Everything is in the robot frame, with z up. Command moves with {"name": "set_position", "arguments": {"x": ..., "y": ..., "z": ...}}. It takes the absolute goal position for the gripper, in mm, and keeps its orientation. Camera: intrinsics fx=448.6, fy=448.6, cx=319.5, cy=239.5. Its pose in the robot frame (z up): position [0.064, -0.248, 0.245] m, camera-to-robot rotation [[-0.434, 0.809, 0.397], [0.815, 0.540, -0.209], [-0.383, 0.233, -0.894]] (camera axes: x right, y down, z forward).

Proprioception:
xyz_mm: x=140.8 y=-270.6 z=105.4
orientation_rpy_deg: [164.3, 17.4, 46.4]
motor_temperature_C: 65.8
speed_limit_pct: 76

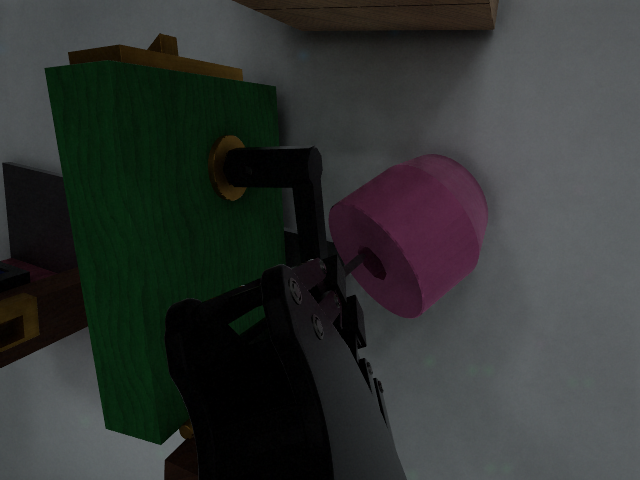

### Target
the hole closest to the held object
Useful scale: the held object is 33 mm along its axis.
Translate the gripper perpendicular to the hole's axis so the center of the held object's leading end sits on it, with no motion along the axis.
{"name": "set_position", "arguments": {"x": 147.4, "y": -268.3, "z": 100.4}}
